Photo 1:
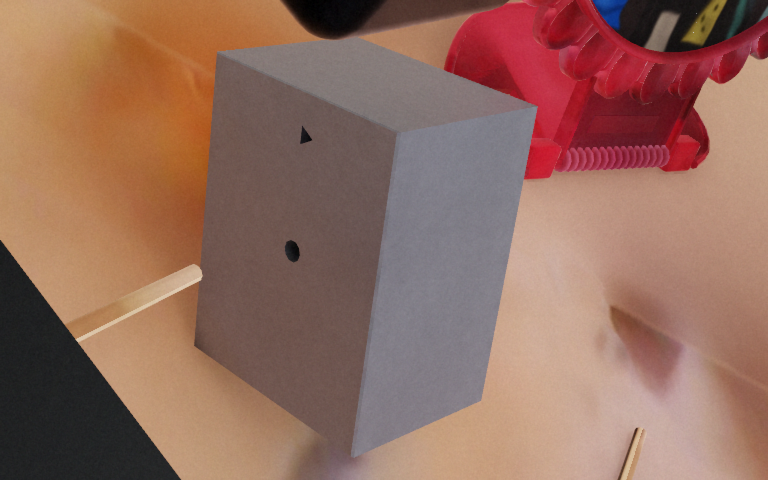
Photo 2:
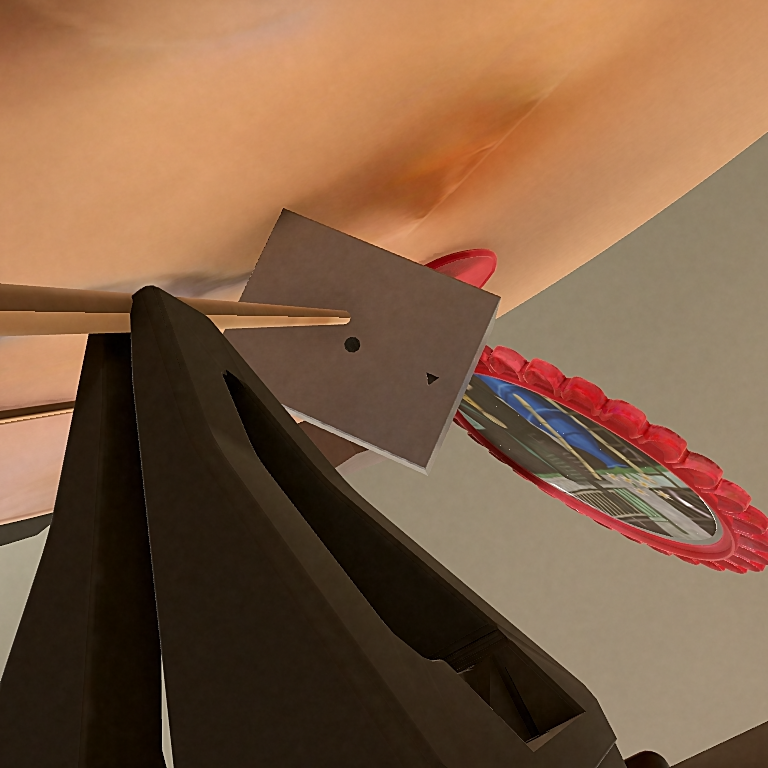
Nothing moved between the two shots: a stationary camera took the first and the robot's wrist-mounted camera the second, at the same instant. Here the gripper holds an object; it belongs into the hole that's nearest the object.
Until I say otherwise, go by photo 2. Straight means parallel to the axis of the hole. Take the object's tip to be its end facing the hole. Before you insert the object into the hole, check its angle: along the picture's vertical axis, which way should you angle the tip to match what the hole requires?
Down

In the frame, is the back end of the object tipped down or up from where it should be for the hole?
down

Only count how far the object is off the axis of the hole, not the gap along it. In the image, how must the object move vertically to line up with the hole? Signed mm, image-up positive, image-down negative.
-2.9 mm

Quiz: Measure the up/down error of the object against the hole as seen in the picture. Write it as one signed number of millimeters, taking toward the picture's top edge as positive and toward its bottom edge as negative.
+2.9 mm

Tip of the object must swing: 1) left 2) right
1

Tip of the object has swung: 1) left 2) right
2

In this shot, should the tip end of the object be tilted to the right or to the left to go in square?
It should be tilted to the left.
